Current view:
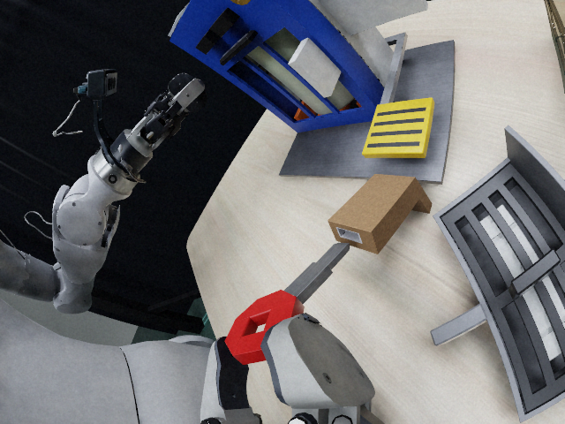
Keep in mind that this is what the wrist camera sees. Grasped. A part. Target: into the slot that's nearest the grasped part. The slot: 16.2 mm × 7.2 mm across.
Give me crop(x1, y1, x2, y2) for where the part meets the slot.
crop(300, 200, 410, 310)
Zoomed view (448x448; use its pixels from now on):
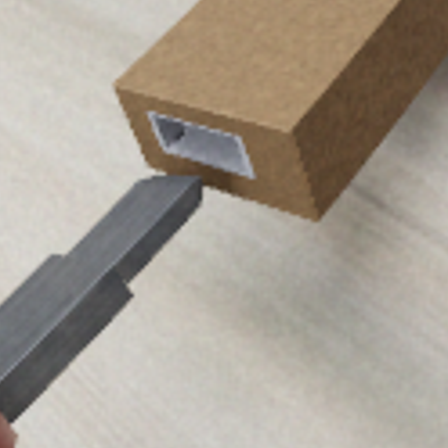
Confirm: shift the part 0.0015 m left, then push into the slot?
No. Turn the part 15.7° clockwise, as seen from its back end. Then make that move, and slide it straight in.
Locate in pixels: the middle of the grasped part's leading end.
(181, 178)
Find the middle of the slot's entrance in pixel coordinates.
(199, 144)
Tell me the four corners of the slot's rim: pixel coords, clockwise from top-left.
(152, 114), (235, 137), (248, 175), (166, 150)
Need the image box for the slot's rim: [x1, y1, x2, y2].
[152, 114, 248, 175]
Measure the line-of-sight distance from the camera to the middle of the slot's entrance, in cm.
15.1 cm
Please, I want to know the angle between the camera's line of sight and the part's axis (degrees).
62.9
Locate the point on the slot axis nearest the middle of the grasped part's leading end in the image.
(174, 171)
